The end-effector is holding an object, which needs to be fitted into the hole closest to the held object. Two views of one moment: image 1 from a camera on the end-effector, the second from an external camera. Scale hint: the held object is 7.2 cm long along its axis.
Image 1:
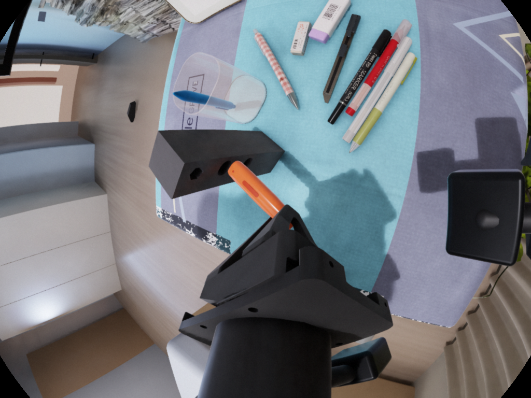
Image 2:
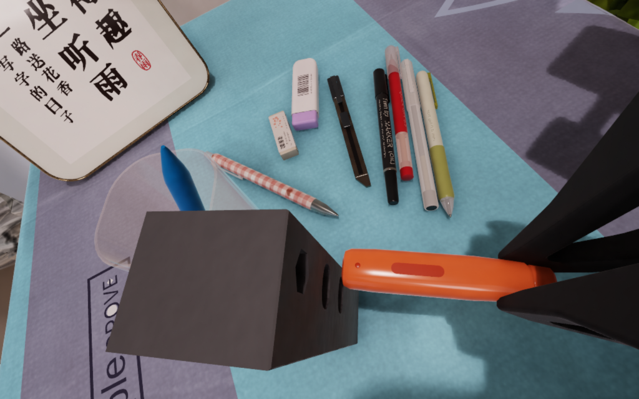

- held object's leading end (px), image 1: [232, 166]
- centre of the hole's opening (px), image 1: [224, 168]
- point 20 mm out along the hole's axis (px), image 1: [239, 183]
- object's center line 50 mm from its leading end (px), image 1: [273, 206]
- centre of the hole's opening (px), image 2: [326, 286]
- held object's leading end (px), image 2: [343, 267]
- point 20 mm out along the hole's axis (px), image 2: [379, 288]
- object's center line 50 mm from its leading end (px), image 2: [482, 278]
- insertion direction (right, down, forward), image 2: [-0.97, 0.02, 0.24]
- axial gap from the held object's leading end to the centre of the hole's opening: 6.0 mm
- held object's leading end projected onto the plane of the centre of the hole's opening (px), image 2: [327, 267]
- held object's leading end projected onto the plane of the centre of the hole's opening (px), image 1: [228, 161]
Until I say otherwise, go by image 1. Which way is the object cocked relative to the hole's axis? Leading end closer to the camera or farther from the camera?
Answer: closer
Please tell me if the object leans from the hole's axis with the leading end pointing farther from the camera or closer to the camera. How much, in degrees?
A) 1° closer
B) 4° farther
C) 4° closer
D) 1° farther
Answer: C
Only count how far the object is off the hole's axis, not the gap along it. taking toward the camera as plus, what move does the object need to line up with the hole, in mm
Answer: -3.4 mm
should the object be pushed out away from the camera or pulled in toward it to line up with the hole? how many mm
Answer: pushed out away from the camera, 3.4 mm
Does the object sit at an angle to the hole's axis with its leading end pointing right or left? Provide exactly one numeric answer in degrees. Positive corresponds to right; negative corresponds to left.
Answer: 0
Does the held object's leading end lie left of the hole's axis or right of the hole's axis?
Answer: right
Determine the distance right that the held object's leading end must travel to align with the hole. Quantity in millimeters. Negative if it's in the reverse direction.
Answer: -6.3
